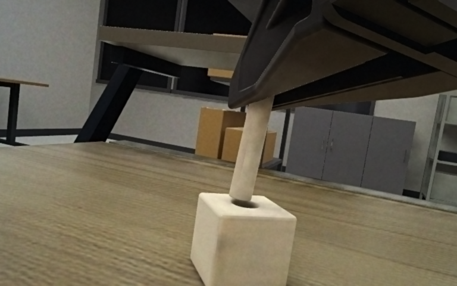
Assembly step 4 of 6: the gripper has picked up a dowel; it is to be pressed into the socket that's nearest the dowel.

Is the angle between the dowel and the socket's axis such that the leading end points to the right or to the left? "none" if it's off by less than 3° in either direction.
Left
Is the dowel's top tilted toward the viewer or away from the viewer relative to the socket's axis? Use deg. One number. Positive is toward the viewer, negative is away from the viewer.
-2
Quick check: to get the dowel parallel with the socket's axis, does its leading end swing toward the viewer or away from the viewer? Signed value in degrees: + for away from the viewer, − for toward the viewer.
2
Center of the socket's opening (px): (245, 203)
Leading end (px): (239, 197)
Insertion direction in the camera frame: [-0.14, 0.98, 0.10]
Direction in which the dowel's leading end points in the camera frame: [-0.21, 0.97, 0.08]
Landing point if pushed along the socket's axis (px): (239, 201)
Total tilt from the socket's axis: 4°
